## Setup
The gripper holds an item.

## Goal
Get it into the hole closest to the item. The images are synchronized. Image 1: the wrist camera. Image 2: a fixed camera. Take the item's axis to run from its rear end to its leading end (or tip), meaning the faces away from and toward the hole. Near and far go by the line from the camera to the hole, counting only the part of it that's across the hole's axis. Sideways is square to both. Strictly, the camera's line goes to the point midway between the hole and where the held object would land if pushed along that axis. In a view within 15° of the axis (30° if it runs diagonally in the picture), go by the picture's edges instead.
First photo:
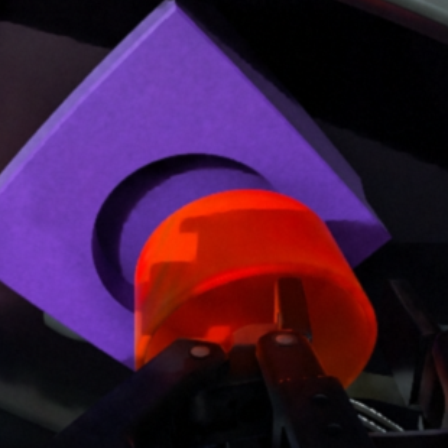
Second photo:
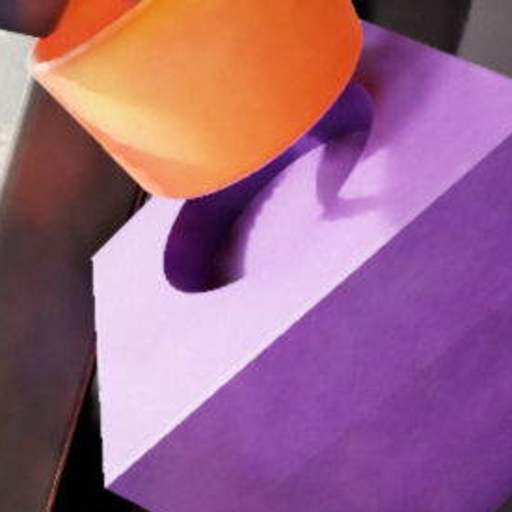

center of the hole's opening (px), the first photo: [193, 248]
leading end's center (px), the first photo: [235, 270]
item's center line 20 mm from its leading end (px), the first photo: [249, 321]
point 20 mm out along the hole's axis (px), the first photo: [198, 287]
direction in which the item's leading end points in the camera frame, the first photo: [-0.23, -0.65, 0.73]
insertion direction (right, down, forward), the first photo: [-0.20, -0.56, 0.81]
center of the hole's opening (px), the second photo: [258, 183]
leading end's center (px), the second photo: [249, 109]
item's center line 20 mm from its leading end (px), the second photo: [193, 27]
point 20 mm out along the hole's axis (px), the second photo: [195, 116]
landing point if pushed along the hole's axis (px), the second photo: [279, 145]
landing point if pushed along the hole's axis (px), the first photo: [231, 250]
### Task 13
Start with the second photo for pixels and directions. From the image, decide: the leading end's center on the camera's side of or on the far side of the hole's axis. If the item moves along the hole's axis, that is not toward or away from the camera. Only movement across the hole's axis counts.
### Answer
far side
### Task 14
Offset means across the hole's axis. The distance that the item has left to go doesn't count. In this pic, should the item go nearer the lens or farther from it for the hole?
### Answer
Nearer
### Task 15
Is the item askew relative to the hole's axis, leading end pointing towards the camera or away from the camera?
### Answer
away
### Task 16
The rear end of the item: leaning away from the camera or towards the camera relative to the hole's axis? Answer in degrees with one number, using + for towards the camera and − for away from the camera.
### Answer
+3.2
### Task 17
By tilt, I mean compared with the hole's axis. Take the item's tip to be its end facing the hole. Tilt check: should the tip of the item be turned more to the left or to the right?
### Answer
right
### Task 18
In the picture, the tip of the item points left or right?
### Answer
left
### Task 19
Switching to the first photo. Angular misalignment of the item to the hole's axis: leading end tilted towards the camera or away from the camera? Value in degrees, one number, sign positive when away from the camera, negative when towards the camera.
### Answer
-7.0
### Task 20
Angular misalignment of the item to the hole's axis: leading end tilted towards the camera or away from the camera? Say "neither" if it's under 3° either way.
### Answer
towards
